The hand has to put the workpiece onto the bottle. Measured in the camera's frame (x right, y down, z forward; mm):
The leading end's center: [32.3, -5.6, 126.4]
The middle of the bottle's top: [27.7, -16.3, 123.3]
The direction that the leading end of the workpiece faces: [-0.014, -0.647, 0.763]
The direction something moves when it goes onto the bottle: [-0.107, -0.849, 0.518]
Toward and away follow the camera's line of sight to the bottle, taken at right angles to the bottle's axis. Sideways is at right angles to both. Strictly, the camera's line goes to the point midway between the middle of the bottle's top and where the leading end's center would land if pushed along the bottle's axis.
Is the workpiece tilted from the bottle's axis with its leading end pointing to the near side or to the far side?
far side
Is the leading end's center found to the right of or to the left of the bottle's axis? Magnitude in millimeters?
right, 1 mm
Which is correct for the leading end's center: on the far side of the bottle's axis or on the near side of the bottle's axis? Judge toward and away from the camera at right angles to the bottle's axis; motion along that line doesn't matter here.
far side
